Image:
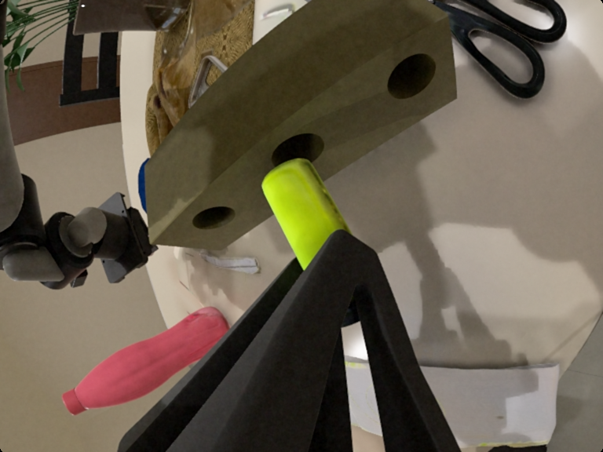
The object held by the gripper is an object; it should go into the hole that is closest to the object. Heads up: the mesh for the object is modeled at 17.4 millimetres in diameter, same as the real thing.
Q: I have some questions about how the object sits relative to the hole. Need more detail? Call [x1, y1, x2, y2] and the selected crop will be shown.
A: [200, 90, 460, 350]
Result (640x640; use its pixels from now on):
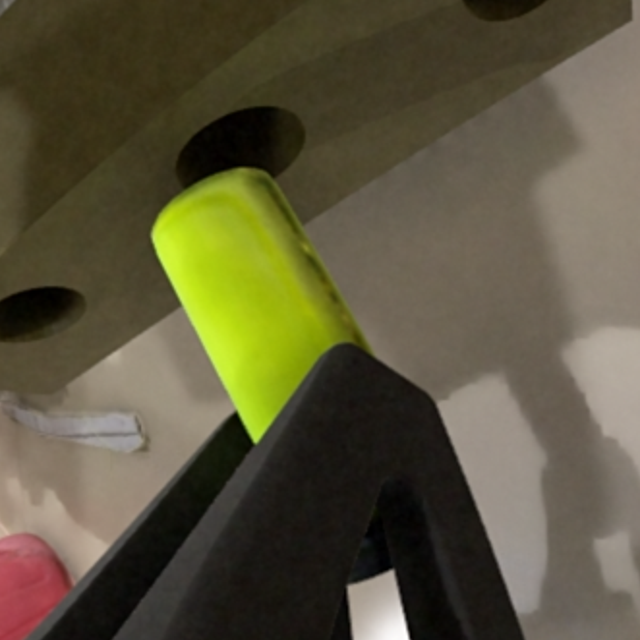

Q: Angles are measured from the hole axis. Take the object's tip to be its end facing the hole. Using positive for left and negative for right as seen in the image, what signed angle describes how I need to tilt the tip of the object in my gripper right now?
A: -6°

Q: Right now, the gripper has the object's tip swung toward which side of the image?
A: Left

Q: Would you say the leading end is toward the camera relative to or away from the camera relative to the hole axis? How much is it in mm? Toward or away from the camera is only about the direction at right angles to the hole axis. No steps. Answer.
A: toward, 2 mm

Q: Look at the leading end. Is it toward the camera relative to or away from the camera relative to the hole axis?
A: toward

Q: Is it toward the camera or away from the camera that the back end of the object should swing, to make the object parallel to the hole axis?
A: toward

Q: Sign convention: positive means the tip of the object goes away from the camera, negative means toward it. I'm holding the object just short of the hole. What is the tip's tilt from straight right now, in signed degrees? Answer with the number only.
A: -10

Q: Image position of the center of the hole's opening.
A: (241, 155)

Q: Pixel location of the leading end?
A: (209, 204)

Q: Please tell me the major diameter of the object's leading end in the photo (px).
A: 134 px

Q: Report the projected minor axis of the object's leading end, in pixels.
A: 52 px

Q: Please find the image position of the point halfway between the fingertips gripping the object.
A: (326, 404)

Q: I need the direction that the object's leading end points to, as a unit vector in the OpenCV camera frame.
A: [-0.46, -0.87, 0.19]

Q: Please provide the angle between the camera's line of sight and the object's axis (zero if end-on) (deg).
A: 67°

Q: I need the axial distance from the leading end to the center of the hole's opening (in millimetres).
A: 7 mm

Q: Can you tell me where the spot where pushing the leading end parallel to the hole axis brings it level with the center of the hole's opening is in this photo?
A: (193, 166)

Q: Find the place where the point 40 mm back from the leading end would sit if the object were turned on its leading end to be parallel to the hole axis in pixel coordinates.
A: (330, 507)
